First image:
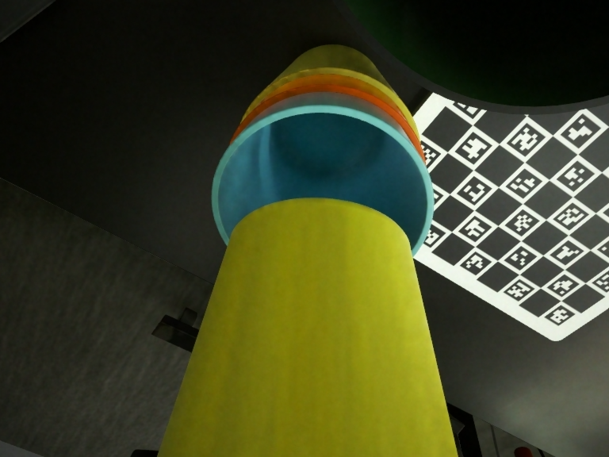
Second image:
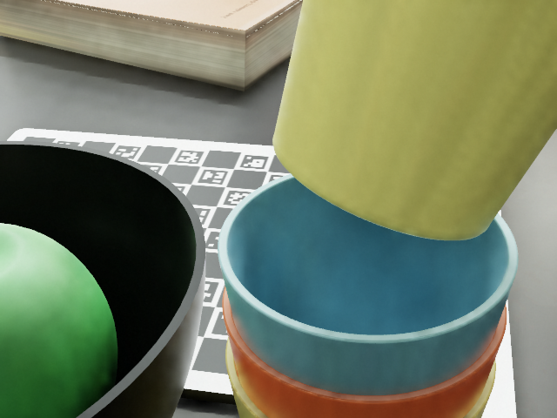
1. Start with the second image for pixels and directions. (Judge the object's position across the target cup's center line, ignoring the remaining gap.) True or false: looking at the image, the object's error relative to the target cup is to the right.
True
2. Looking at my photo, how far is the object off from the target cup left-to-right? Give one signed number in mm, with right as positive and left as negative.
+2.6 mm
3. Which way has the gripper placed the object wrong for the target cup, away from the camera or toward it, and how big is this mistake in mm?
Away from the camera, 1.9 mm.
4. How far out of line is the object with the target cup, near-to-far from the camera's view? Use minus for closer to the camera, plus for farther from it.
+1.9 mm
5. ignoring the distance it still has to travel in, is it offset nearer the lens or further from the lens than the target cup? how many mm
further from the lens, 1.9 mm
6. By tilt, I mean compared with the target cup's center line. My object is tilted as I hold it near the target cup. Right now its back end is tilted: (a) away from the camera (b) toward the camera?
a
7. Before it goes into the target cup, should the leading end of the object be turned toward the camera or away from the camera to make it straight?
away
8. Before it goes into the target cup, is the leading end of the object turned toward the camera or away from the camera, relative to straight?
toward
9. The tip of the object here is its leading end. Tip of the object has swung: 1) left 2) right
1
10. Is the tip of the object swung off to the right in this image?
No.
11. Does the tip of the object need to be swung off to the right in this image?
Yes.
